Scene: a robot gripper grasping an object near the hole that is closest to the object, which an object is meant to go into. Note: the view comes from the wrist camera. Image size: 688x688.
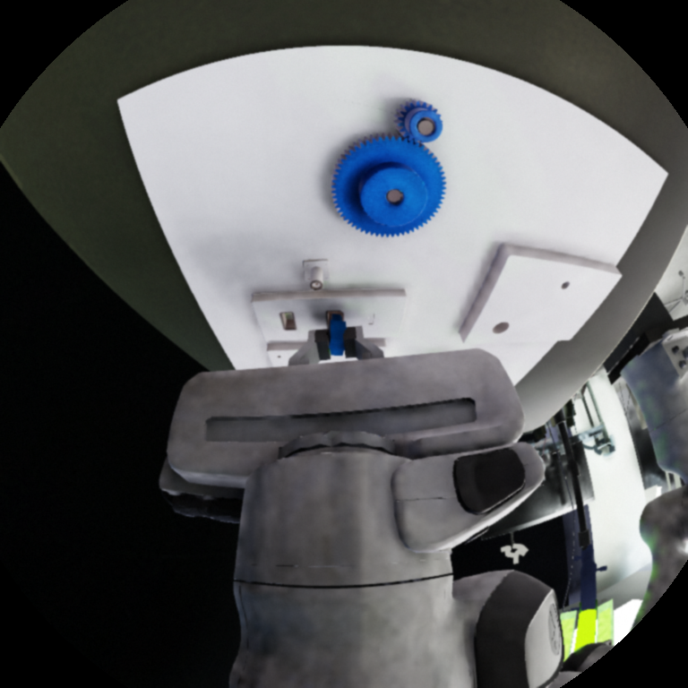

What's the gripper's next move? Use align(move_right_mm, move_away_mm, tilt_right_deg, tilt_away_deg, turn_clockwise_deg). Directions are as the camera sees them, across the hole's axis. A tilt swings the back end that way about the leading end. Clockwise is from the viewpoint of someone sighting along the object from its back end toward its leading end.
align(0.0, -0.6, -1, 0, -11)

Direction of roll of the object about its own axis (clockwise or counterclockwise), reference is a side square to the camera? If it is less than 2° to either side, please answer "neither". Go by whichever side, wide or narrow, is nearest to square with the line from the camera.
Clockwise

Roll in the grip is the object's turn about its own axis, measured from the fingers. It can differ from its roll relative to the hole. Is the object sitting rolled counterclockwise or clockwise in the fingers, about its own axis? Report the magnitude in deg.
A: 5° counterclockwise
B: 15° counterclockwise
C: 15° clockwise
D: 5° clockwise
C
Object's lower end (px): [335, 320]
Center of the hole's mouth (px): [335, 319]
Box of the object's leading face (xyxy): [328, 313, 341, 327]
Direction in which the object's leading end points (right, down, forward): [-0.06, -0.82, 0.57]
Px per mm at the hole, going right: 1.3
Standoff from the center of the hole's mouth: 0.5 mm
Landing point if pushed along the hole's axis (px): [335, 320]
